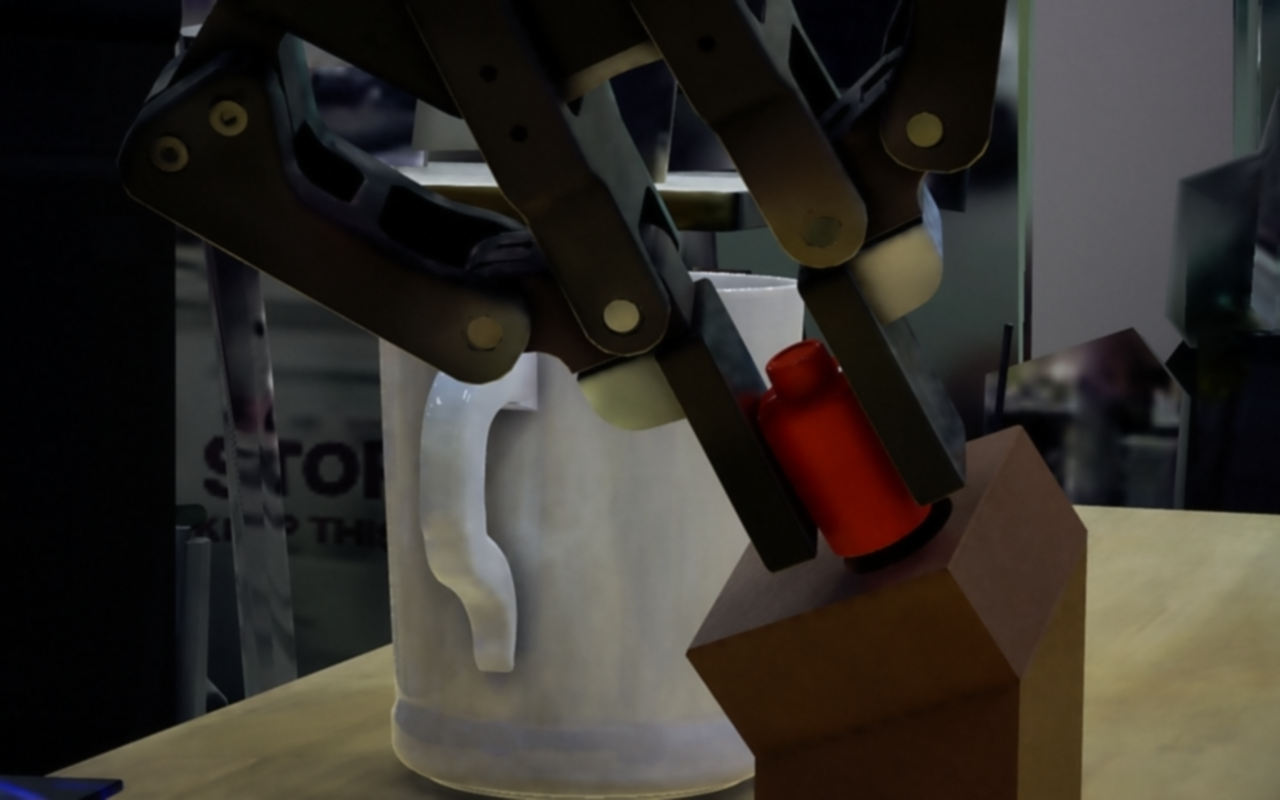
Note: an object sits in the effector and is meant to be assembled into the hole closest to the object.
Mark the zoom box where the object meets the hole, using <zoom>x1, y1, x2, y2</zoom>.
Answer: <zoom>710, 250, 1070, 610</zoom>
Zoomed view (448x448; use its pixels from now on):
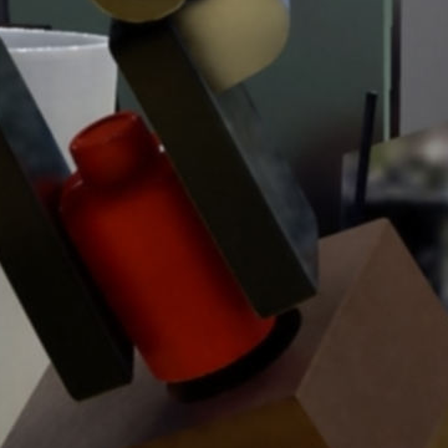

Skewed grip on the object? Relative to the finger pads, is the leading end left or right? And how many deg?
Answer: left, 1°

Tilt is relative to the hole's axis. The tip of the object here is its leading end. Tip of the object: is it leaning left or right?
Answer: Left.

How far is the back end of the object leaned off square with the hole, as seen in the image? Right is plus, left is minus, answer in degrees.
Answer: 5°

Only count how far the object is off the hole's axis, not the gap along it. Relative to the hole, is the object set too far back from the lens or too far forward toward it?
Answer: Too far forward toward the lens, 3.4 mm.

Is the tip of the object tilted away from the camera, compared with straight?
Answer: No

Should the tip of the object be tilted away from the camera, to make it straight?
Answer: Yes
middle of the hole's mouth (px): [233, 352]
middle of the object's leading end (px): [214, 345]
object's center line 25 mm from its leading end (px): [117, 155]
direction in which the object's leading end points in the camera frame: [0.45, 0.85, 0.29]
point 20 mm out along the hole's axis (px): [143, 213]
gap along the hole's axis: 3.5 mm
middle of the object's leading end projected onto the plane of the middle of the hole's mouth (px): [229, 369]
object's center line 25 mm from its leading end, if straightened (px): [99, 168]
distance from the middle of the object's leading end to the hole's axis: 3.7 mm
